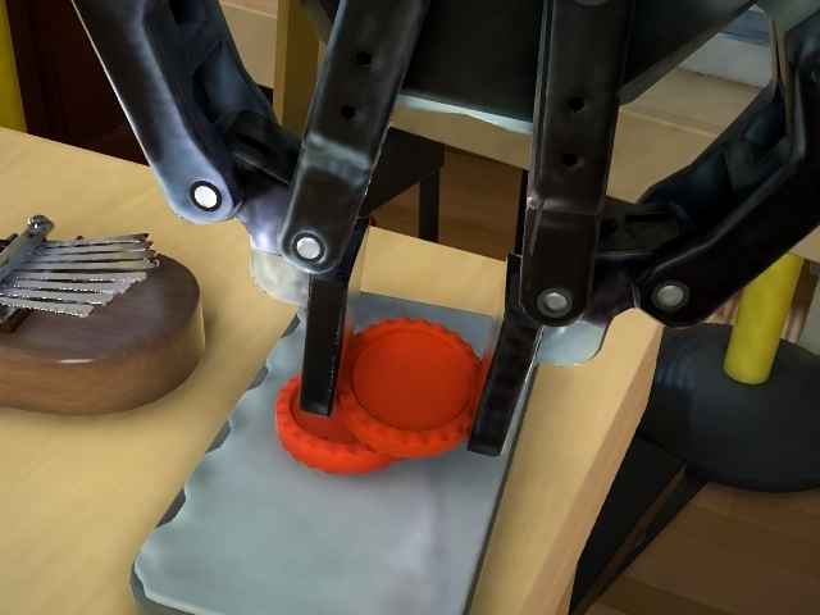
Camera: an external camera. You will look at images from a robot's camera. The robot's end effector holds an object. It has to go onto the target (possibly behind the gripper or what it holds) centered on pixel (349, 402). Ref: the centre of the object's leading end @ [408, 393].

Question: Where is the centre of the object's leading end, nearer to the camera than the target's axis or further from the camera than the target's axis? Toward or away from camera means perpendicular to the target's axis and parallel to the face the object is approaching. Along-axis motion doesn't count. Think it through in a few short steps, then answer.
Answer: Lower end at [408, 393], target at [349, 402]
Gap along the axis ≈ 5.3 mm
Pushed straight on, it lands at [407, 412]
Its miss has a component of 9.7 px nearer to the camera
Scale that way ≈ 2.98 px/mm
Offset = 9.7 / 2.98 = 3.3 mm
Answer: nearer
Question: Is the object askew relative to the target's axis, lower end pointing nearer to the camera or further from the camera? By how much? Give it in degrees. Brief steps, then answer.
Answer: If it were straight, the object would be seen about 51° from end-on
It's seen about 34° from end-on
Its rear end leans 51 - 34 = 17° nearer to the camera, so its lower end points further from the camera
Answer: further, 17°
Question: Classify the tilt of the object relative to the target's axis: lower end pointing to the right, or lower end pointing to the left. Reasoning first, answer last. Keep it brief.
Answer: Lower end at [408, 393]
10 mm back along its center line: [413, 367]
If it were straight, that would be at [409, 356]
The difference has a component of 4.0 px to the right
At about 4.86 px/mm, that's 4.0 / 4.86 = 0.8 mm
Its rear end leans asin(0.8 / 10) = 5° that way, so its lower end points to the left
Answer: left
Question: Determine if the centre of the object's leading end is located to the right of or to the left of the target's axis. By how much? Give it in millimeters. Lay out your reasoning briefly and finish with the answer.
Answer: Lower end at [408, 393], target at [349, 402]
Gap along the axis ≈ 5.3 mm
Pushed straight on, it lands at [407, 412]
Its miss has a component of 58.4 px to the right
Scale that way ≈ 4.61 px/mm
Offset = 58.4 / 4.61 = 12.7 mm
Answer: right, 12.7 mm
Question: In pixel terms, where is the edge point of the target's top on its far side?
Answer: [351, 357]
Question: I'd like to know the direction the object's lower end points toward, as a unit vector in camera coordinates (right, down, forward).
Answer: [-0.12, 0.61, 0.78]
